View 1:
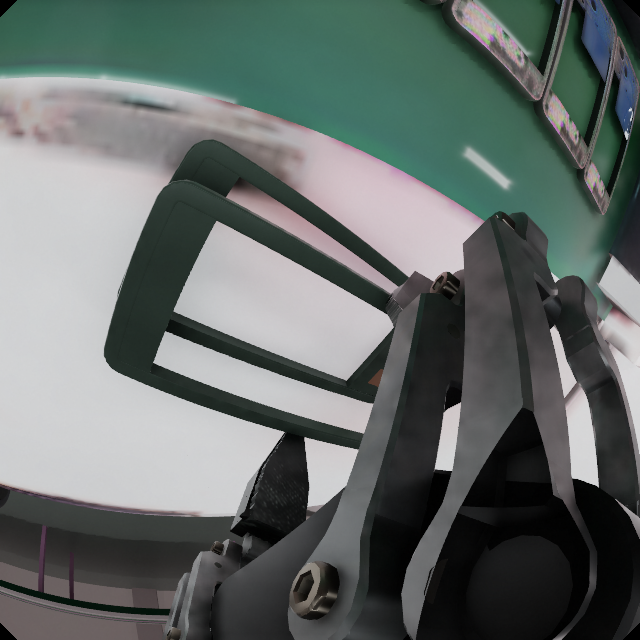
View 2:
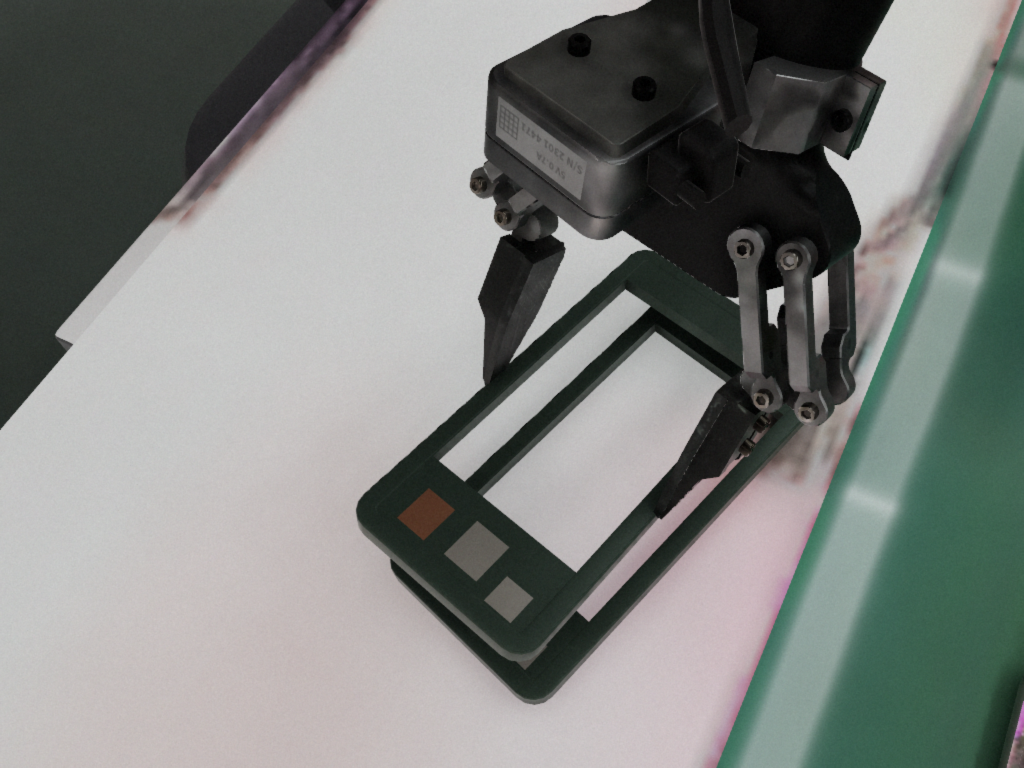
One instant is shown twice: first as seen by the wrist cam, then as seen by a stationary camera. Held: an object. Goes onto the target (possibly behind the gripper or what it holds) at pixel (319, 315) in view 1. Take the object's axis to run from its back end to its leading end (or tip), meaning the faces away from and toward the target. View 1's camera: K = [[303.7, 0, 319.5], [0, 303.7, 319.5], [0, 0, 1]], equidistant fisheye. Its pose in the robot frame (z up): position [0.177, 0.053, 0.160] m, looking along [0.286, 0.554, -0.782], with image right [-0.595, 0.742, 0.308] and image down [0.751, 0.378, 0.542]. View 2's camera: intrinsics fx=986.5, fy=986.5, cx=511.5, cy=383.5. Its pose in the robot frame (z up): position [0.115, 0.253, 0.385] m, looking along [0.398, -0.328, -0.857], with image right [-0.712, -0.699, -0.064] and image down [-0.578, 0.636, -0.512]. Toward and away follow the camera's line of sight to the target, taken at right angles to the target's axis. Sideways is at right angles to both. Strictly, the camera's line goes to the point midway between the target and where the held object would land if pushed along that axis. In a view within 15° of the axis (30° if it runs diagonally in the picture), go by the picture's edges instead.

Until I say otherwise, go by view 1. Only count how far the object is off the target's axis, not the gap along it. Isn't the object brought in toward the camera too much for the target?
No

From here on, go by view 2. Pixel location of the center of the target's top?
x=612, y=472

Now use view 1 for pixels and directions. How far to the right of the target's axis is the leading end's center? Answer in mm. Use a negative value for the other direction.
-8

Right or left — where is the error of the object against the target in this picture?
Left

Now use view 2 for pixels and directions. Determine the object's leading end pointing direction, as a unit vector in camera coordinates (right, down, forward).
[-0.06, 0.57, 0.82]

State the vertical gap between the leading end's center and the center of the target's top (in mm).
20

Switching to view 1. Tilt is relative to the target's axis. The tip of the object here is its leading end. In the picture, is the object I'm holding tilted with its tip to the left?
No

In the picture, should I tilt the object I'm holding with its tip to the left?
Yes

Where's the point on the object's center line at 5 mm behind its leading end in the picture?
x=324, y=366

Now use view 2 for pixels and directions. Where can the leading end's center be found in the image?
x=589, y=433

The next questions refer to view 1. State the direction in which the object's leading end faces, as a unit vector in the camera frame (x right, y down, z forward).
[-0.23, -0.45, 0.86]

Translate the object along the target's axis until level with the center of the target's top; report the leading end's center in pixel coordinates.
x=308, y=333

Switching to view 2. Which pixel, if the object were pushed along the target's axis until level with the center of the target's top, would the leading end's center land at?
x=589, y=457

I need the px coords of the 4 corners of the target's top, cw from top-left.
x=378, y=559, x=675, y=281, x=832, y=390, x=533, y=712

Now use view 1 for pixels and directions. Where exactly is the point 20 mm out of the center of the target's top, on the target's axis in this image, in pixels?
x=334, y=341

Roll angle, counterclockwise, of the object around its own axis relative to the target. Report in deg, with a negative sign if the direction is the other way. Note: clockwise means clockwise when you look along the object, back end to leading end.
+3

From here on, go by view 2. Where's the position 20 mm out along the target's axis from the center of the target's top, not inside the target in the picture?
x=613, y=447

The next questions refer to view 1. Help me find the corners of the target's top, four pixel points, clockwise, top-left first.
x=201, y=128, x=458, y=319, x=377, y=407, x=110, y=309

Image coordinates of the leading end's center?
x=321, y=360

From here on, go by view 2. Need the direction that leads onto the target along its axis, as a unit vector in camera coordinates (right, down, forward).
[0.06, 0.51, 0.86]

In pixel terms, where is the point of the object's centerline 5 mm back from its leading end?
x=591, y=425

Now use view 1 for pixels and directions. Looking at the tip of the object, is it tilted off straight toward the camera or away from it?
Away

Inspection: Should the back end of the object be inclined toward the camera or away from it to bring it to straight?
The back end should be inclined 8° away from the camera.

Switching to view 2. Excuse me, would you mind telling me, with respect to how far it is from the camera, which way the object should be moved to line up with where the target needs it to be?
Nearer the camera

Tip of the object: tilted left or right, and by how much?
Left by 7°

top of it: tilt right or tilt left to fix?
left
